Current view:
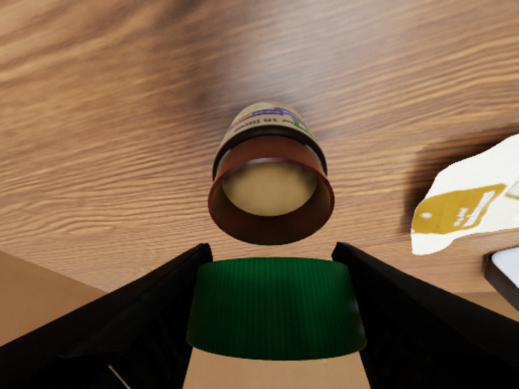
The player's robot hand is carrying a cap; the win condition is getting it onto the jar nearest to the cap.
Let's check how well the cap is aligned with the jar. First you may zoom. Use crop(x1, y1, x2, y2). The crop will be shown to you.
crop(100, 50, 400, 350)
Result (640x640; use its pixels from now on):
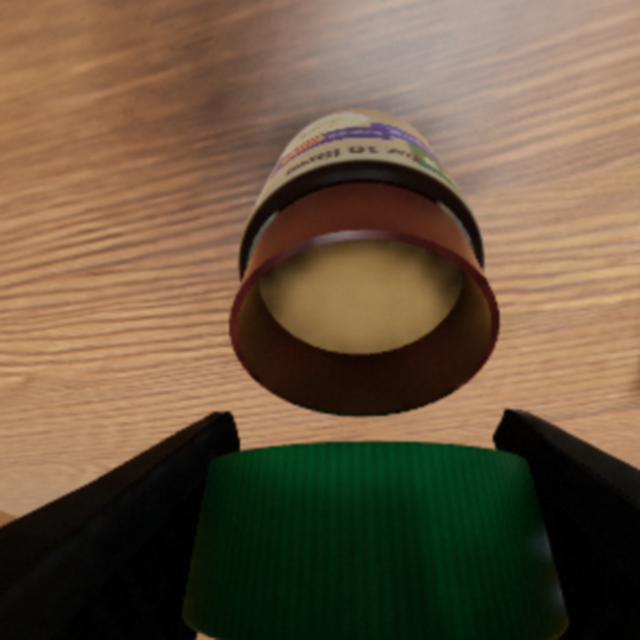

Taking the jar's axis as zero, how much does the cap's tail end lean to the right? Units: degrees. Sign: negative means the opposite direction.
0

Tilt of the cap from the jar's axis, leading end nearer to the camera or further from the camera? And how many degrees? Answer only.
Nearer, 15°

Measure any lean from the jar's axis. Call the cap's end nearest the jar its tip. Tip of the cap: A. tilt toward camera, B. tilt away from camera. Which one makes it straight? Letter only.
B

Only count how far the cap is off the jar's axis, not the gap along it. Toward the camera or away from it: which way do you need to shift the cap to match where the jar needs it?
Toward

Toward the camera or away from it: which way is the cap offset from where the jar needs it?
Away

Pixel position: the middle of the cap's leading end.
(364, 471)

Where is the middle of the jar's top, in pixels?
(362, 347)

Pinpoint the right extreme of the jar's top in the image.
(497, 343)

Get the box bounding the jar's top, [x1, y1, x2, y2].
[228, 231, 499, 416]

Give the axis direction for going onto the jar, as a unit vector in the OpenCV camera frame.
[0.02, -0.66, 0.75]

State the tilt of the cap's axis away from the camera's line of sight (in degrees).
83°

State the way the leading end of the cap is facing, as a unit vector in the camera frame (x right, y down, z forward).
[0.00, -0.84, 0.55]

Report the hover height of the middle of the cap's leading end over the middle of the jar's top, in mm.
18.1 mm

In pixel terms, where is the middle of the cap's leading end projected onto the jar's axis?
(364, 420)

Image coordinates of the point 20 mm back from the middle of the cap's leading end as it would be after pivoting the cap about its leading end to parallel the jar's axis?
(367, 583)

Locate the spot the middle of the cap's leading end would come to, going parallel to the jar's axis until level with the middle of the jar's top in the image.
(362, 402)
